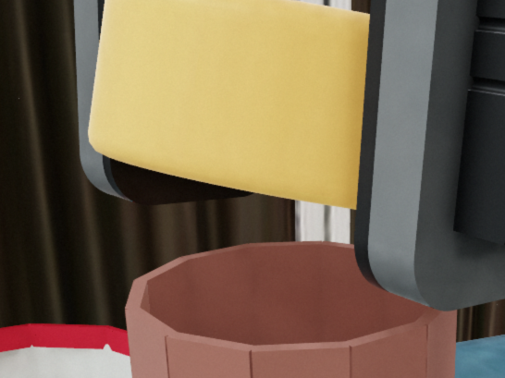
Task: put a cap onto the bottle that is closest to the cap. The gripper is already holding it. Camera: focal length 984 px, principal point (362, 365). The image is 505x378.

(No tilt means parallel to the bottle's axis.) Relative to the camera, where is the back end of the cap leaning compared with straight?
Away from the camera
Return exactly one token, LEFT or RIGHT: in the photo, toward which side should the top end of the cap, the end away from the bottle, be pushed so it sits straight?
LEFT
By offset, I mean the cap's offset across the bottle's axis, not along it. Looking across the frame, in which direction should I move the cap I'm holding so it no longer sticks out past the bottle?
To the right.
